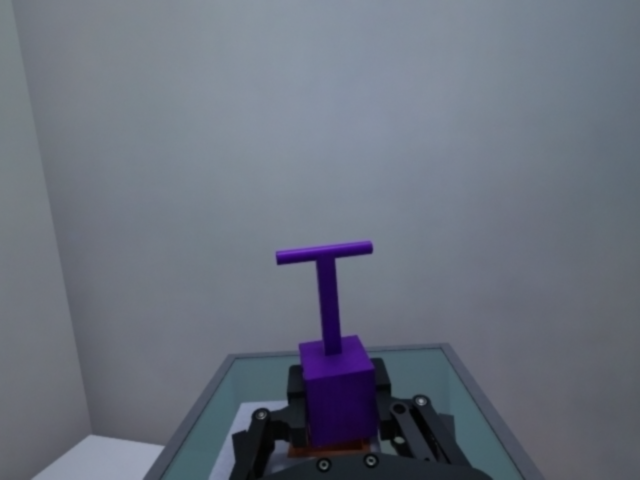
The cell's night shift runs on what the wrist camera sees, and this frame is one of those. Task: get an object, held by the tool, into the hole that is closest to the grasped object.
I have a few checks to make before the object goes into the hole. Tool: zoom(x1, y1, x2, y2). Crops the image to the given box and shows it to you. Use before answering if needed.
zoom(170, 110, 540, 480)
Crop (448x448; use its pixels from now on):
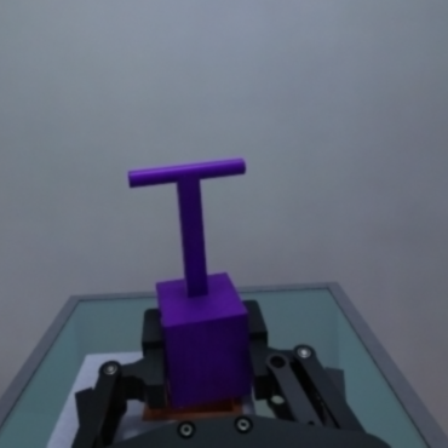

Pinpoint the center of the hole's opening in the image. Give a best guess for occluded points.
[193, 384]

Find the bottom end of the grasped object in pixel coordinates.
[204, 372]

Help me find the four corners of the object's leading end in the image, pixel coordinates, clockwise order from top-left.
[163, 354], [231, 342], [252, 394], [171, 409]

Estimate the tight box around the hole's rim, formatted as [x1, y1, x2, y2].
[150, 359, 234, 415]

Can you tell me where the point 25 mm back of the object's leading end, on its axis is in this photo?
[199, 317]

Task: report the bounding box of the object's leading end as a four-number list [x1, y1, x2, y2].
[163, 342, 252, 409]

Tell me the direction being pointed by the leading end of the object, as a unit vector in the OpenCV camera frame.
[0.08, 0.97, 0.23]

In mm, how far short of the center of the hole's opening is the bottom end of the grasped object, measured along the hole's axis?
4.7 mm

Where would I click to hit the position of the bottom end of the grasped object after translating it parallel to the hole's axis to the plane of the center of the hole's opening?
[205, 383]

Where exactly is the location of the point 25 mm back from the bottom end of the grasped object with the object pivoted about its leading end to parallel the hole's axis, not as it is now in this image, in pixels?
[199, 314]

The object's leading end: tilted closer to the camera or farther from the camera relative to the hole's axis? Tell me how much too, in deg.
5 degrees farther

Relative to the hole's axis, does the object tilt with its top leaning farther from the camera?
No

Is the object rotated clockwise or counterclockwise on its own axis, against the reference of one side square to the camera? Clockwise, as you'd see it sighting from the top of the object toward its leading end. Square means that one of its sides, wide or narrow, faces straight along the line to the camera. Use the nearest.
Counterclockwise

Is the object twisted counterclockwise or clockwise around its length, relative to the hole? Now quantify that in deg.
10 degrees counterclockwise

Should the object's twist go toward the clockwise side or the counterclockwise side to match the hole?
clockwise

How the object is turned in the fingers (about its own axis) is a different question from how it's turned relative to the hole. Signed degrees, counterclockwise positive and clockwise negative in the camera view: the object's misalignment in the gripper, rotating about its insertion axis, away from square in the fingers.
7°

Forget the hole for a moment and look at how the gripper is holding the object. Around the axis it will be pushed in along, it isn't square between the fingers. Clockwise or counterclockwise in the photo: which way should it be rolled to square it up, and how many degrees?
clockwise, 7 degrees

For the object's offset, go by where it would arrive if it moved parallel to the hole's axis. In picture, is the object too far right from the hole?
Yes

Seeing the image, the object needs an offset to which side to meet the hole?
The left
